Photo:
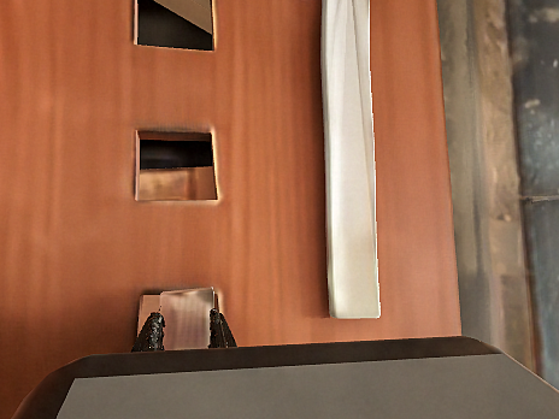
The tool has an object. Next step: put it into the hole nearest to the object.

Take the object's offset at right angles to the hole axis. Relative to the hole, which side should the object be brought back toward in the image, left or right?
Left
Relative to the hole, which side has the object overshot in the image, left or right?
Right
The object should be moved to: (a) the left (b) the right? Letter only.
a
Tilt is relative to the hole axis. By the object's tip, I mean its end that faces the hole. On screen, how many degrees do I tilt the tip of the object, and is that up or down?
10.2°, down
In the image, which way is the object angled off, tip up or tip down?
Tip up
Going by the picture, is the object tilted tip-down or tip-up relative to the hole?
tip-up
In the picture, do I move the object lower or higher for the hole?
Move it lower in the picture.
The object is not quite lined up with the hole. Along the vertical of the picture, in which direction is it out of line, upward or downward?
Upward
